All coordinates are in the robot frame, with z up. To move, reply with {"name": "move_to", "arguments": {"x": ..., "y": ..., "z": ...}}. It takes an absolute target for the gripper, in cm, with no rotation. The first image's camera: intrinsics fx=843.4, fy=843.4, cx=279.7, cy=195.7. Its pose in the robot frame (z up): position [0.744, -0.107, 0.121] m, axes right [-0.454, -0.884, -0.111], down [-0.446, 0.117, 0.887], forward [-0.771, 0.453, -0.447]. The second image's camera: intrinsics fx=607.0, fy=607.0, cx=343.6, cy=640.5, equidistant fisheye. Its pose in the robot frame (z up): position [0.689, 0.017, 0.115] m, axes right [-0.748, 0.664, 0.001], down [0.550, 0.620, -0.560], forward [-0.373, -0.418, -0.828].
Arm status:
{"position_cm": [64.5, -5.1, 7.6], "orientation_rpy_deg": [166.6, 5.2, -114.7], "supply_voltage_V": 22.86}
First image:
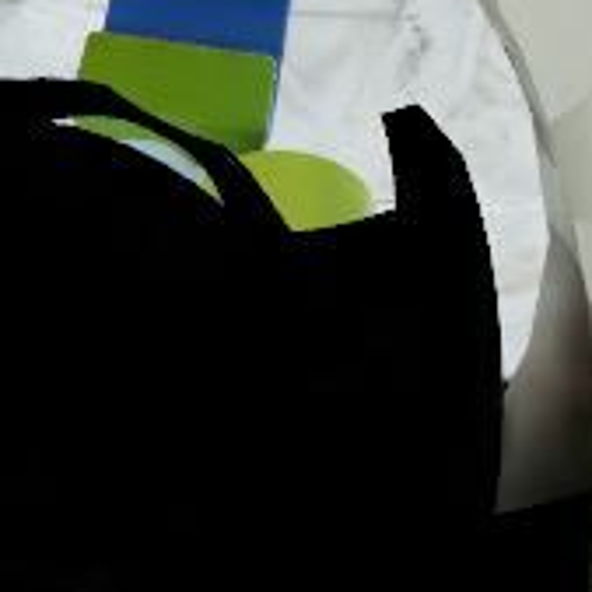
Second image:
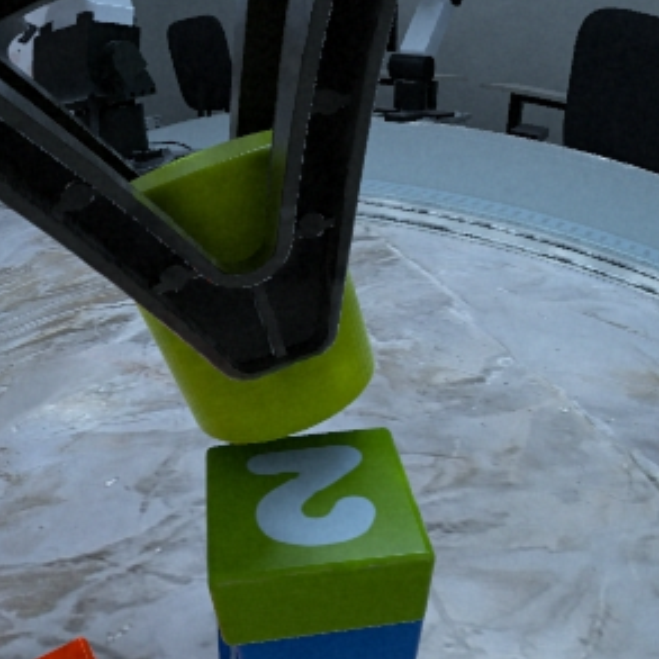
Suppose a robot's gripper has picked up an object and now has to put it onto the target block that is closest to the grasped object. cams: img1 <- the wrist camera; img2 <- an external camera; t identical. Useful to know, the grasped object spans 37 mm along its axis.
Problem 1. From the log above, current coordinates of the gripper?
[64.5, -5.1, 7.6]
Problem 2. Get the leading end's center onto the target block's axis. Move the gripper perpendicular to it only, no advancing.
{"name": "move_to", "arguments": {"x": 65.4, "y": -3.5, "z": 7.6}}
